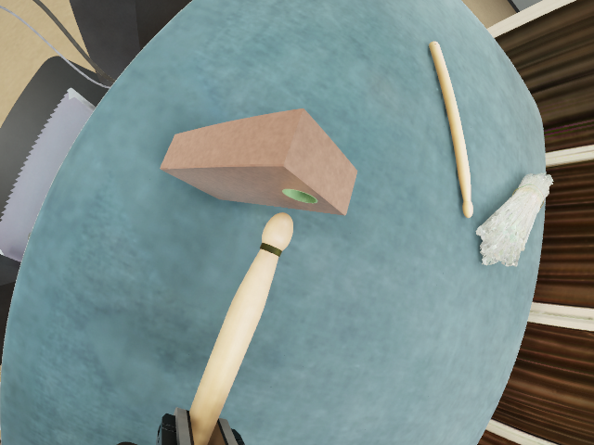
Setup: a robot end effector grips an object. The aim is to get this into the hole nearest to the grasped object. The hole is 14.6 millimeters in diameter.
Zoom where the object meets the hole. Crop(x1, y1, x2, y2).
crop(180, 140, 370, 330)
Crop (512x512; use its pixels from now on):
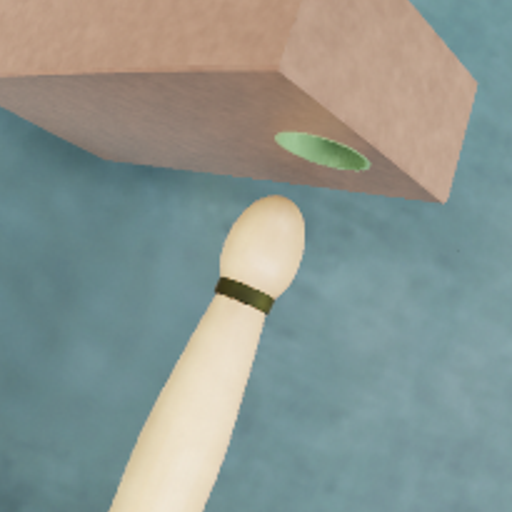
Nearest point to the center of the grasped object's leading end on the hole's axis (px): (312, 183)
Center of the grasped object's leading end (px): (285, 198)
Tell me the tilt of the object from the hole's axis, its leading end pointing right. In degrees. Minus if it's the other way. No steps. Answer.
+5
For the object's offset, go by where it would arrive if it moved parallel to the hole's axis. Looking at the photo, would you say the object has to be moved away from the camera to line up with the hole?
No
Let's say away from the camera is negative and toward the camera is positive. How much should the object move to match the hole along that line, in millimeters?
+19 mm
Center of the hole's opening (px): (322, 152)
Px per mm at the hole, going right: 6.3
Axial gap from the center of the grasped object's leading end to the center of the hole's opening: 5 mm
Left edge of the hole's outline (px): (278, 138)
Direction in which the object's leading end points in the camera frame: [0.37, -0.90, 0.21]
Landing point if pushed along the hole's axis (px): (294, 171)
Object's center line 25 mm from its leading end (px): (232, 325)
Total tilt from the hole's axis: 5 deg
